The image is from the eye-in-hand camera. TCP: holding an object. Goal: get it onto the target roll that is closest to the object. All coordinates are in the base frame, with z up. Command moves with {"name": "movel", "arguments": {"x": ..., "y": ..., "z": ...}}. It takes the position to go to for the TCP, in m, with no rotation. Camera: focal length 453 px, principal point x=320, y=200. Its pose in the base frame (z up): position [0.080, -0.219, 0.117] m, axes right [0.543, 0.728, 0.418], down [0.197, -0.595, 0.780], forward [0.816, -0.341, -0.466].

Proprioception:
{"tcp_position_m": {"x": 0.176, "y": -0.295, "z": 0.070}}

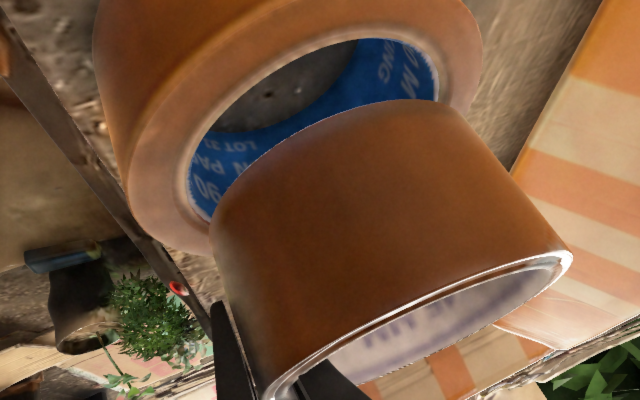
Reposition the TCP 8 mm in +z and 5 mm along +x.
{"name": "movel", "arguments": {"x": 0.181, "y": -0.295, "z": 0.078}}
